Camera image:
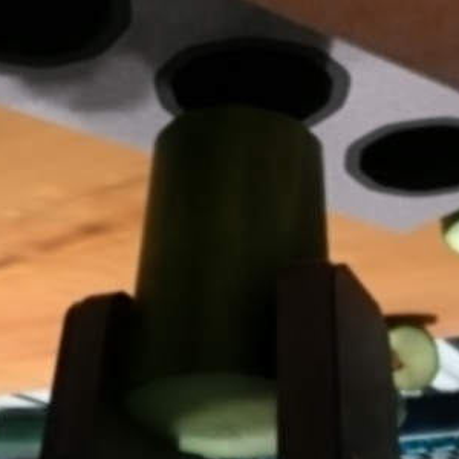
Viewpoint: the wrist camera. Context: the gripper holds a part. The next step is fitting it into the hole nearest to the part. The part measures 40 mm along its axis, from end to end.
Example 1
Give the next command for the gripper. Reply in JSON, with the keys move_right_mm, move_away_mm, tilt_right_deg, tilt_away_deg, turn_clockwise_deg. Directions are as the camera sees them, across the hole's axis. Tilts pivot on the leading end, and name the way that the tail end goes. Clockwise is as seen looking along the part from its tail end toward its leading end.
{"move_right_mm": 2.4, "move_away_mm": 2.2, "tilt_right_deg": 2, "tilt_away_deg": 10, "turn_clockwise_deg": 0}
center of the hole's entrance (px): [251, 92]
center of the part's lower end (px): [237, 159]
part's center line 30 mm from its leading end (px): [231, 341]
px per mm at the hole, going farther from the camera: 3.0
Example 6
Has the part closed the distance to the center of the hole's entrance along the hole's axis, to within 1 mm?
no
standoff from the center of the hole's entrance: 14 mm
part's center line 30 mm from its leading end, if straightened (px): [238, 356]
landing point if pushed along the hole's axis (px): [237, 85]
